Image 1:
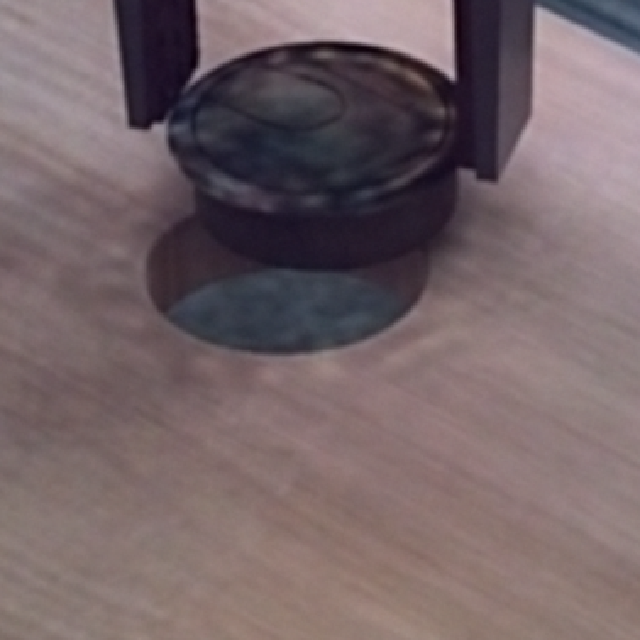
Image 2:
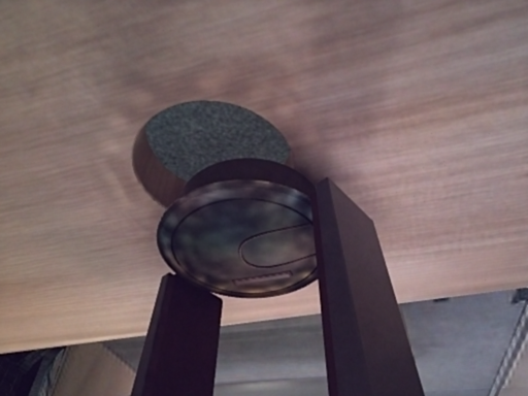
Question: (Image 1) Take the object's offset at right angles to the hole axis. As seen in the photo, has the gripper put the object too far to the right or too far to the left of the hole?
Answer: It has put it too far to the right.
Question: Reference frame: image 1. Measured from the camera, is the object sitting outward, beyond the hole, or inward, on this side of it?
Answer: Outward
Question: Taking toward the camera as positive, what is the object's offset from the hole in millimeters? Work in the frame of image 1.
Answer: -15.3 mm
